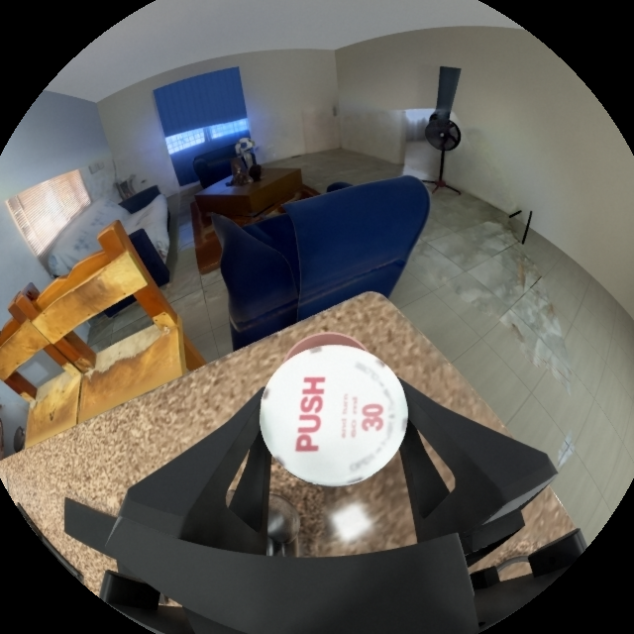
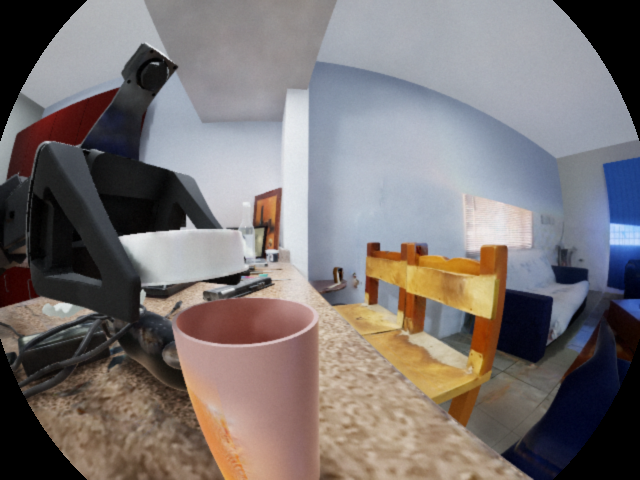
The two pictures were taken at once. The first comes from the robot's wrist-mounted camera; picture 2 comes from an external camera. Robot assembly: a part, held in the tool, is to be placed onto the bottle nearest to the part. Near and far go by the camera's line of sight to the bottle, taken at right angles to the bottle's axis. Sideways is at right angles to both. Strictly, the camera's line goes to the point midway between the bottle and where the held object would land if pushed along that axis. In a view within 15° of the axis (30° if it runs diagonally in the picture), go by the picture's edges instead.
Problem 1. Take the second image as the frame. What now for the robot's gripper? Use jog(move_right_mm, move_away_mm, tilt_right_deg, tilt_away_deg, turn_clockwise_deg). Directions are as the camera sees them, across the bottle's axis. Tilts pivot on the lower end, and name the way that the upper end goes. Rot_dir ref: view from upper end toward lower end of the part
jog(23.9, -19.4, 4, -2, 0)

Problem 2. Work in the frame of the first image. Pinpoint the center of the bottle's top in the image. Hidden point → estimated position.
(327, 369)

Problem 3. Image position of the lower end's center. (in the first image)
(333, 418)

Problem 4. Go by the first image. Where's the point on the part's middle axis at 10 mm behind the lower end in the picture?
(333, 412)

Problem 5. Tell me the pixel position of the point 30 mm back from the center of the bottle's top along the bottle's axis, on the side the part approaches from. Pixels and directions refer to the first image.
(323, 335)

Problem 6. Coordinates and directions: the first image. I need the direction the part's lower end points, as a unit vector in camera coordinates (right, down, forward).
[0.07, 0.60, 0.80]

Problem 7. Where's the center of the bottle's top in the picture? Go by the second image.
(244, 314)

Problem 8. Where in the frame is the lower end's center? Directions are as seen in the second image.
(177, 274)

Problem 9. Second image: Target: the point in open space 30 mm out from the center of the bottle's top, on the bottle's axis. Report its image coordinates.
(240, 224)

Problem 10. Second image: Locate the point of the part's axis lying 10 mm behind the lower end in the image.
(174, 248)

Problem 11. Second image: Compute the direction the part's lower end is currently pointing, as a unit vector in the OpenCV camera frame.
[0.09, 1.00, 0.00]

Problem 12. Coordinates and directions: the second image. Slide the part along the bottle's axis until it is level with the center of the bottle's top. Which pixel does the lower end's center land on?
(179, 304)

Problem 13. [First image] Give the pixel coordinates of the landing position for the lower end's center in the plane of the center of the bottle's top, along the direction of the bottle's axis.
(334, 425)

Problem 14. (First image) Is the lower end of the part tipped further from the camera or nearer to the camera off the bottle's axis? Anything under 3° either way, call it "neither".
further
